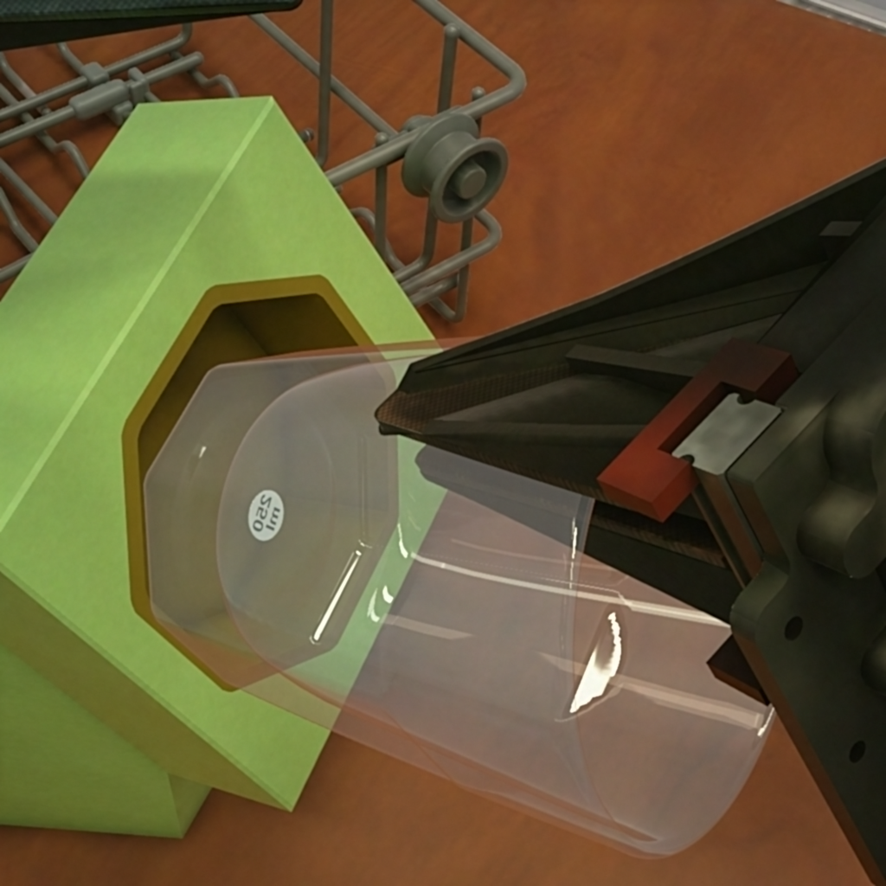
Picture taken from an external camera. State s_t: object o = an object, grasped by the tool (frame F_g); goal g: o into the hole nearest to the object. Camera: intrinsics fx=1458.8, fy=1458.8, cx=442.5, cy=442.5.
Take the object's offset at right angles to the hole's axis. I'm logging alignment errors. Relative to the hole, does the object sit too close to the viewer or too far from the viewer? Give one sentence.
It sits too close to the viewer.
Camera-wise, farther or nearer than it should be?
Nearer
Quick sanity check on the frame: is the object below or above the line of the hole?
Below
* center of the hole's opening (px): x=276, y=479
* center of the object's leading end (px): x=258, y=514
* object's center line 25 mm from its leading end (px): x=361, y=530
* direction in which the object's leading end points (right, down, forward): [-0.81, -0.09, 0.58]
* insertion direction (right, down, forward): [-0.81, -0.09, 0.57]
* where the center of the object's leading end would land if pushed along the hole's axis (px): x=239, y=511
